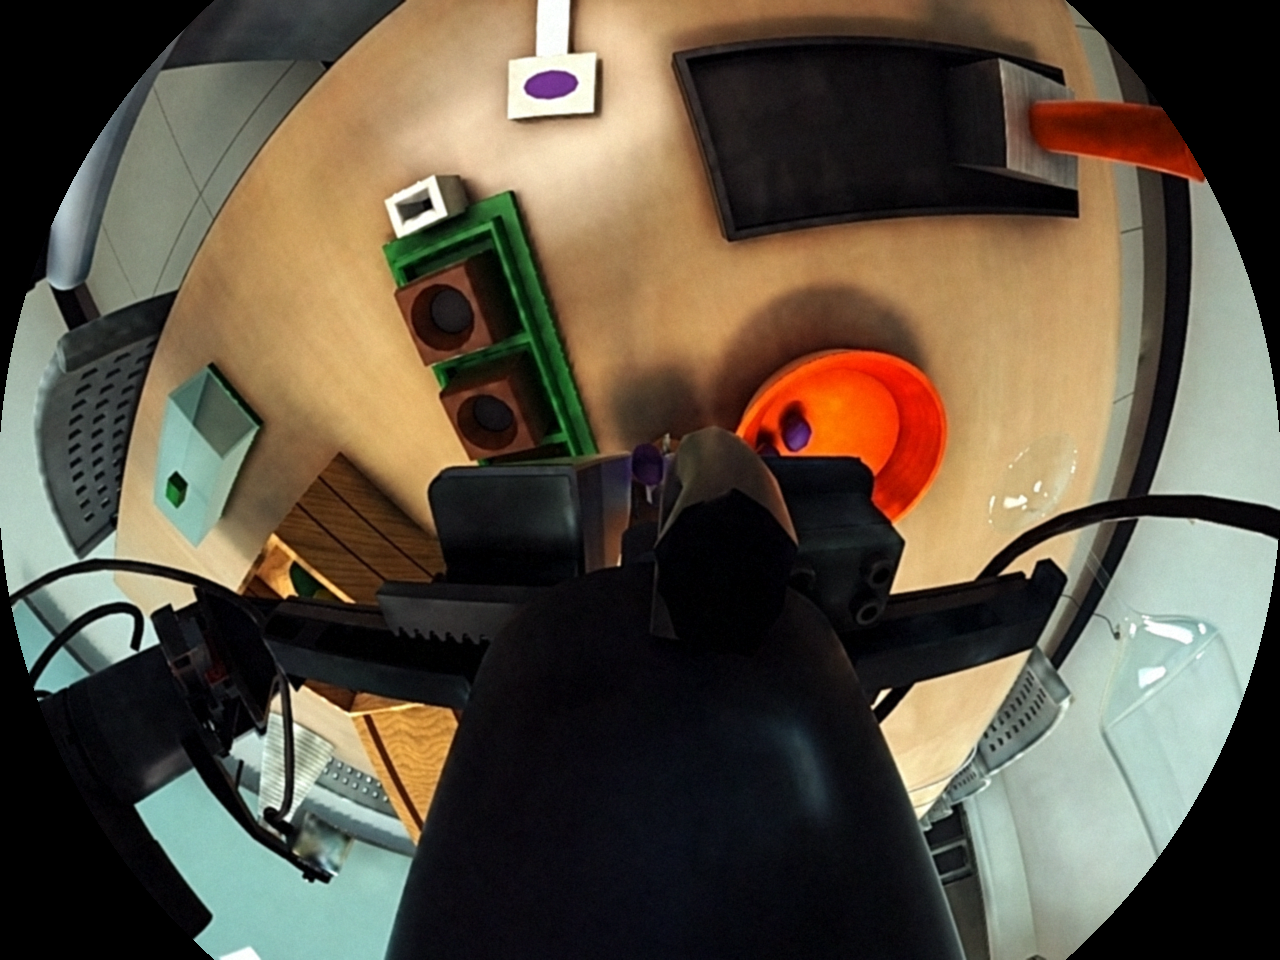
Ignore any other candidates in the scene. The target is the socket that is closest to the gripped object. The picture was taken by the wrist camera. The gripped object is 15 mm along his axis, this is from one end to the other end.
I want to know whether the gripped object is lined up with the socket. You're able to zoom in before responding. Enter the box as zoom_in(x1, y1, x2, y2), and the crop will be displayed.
zoom_in(590, 420, 710, 540)
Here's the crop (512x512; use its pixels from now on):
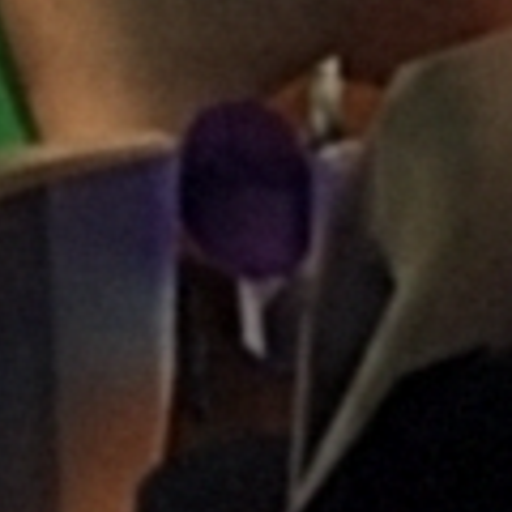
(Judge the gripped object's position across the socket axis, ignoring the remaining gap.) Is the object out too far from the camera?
Yes
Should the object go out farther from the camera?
No
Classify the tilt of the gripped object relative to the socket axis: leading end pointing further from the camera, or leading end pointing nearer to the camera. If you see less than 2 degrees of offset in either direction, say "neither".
Nearer
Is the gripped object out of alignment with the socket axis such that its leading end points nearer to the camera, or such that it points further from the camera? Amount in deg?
Nearer, 16 degrees
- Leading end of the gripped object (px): (273, 256)
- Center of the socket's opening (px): (333, 286)
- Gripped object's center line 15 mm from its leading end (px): (223, 124)
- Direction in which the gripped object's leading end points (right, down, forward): [0.28, 0.69, 0.67]
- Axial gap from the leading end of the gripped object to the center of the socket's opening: 2.7 mm
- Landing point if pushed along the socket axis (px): (280, 271)
